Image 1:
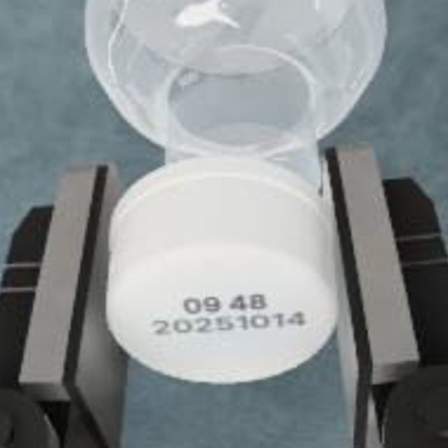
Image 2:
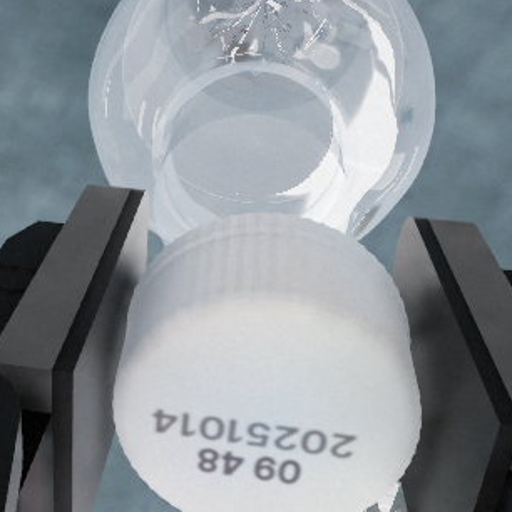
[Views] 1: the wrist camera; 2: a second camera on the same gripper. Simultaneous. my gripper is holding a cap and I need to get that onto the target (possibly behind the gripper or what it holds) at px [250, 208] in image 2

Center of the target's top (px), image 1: (243,182)
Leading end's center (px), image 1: (221,237)
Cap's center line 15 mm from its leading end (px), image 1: (222,327)
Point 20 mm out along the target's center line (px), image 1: (247,283)
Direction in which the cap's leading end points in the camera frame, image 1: [0.00, -0.67, 0.74]
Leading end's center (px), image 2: (264,335)
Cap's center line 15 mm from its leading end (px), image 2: (262,430)
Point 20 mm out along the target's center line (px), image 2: (244,288)
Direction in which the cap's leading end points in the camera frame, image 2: [0.12, -0.44, 0.89]
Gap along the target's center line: 17.3 mm
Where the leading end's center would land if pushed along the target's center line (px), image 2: (266,261)
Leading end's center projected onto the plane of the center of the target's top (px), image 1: (220,150)
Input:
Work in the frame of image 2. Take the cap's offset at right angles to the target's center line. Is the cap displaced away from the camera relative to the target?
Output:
Yes
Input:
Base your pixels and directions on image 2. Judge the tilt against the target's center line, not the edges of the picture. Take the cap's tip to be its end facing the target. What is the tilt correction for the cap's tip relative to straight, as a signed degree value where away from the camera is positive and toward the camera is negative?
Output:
+2°
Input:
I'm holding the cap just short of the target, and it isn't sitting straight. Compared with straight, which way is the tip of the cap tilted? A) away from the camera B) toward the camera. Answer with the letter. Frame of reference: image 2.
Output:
B
